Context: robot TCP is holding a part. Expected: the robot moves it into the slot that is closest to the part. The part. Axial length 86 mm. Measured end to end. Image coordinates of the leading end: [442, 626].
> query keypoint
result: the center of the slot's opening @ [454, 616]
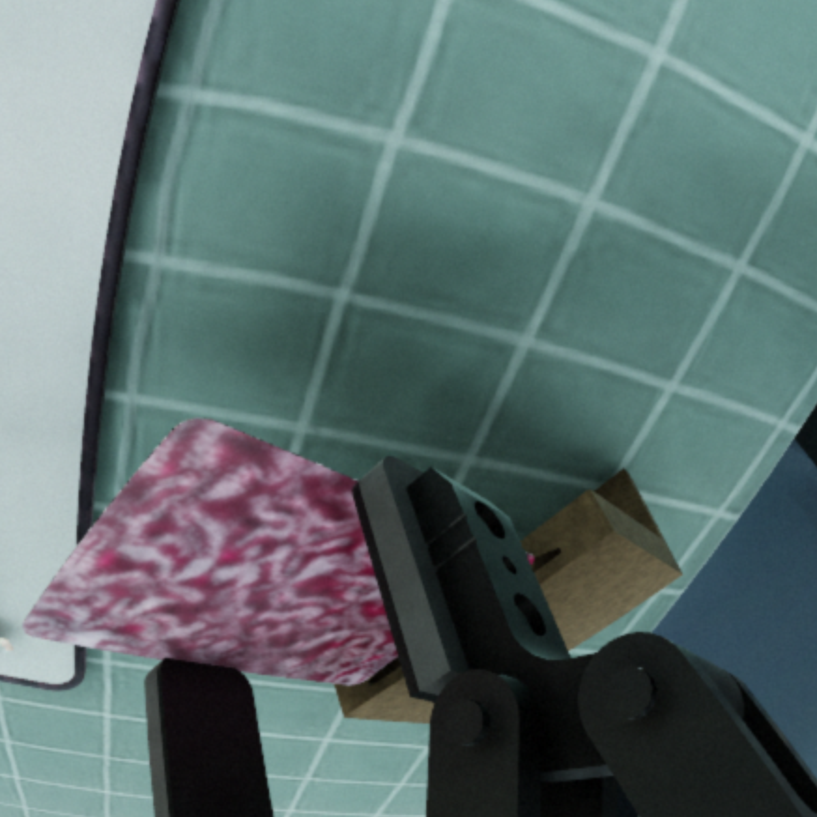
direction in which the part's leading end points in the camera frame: [0.67, 0.24, 0.70]
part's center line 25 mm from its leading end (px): [367, 609]
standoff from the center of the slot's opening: 6 mm
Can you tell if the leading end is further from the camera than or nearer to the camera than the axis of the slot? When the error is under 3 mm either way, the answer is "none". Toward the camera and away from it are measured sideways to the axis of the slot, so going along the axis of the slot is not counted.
none
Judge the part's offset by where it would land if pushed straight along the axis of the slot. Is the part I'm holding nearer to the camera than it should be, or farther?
It's nearer than it should be.
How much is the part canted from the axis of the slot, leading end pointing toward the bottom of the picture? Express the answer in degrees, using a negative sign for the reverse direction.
0
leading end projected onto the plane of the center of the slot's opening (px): [458, 630]
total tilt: 1 degree
